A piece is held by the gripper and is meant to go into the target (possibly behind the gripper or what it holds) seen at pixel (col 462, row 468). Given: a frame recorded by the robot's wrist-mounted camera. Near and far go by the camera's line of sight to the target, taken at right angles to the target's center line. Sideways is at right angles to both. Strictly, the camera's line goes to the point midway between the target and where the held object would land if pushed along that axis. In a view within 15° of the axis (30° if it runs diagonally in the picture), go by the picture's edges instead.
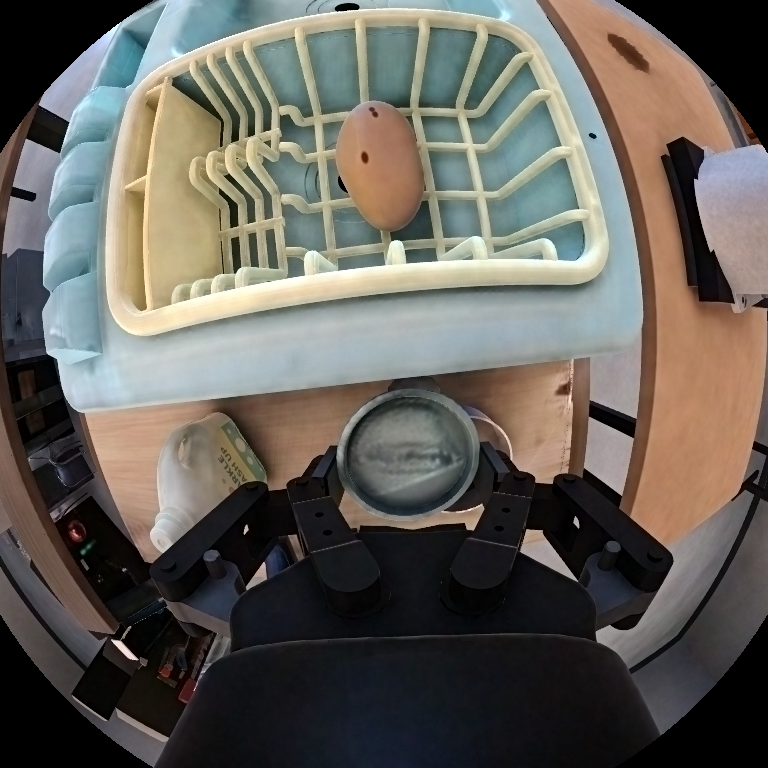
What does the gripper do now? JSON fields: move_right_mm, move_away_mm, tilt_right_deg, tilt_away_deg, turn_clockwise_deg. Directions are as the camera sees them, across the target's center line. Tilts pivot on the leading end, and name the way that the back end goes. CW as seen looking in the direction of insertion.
{"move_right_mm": 21.9, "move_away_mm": 31.7, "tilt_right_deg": -1, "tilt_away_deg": 1, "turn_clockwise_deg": 0}
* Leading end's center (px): [408, 453]
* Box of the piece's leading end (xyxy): [348, 395, 466, 504]
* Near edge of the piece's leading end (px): [381, 401]
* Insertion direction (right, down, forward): [-0.04, -0.19, 0.98]
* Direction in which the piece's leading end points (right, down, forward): [-0.05, -0.18, 0.98]
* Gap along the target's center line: 0.0185 m
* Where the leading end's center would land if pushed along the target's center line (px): [403, 439]
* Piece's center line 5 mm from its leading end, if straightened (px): [409, 458]
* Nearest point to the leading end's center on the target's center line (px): [472, 483]
